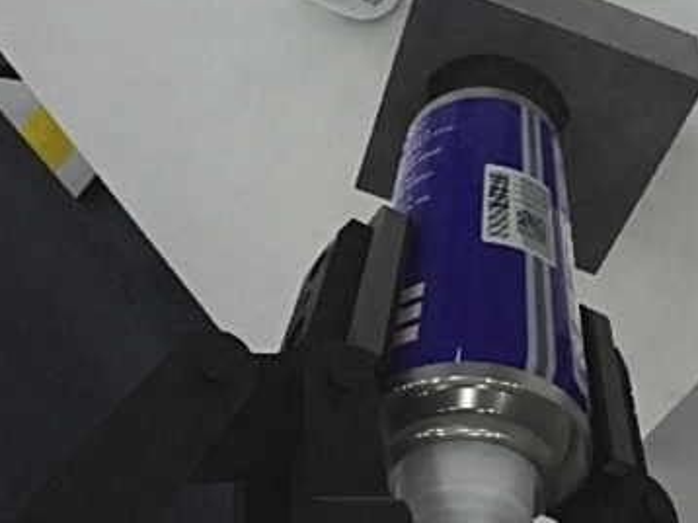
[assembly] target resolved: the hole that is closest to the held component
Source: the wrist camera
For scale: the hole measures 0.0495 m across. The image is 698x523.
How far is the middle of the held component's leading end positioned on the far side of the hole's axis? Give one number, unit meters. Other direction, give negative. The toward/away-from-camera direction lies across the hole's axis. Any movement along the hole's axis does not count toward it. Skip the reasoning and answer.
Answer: -0.0022
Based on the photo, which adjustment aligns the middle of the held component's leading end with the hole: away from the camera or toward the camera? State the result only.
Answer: Away
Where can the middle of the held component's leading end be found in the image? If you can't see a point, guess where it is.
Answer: (483, 151)
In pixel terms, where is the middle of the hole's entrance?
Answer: (491, 124)
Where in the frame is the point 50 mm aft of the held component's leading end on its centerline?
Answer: (475, 285)
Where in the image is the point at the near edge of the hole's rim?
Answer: (510, 57)
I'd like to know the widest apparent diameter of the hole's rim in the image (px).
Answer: 158 px
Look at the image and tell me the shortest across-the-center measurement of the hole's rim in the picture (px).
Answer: 132 px
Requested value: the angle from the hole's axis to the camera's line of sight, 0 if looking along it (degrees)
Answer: 34°
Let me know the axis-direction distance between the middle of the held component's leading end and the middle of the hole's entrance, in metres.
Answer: 0.0179 m
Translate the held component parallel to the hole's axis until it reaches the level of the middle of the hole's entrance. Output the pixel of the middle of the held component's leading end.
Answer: (492, 118)
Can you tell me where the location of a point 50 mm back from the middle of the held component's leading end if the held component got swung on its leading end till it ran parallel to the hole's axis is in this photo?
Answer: (447, 280)
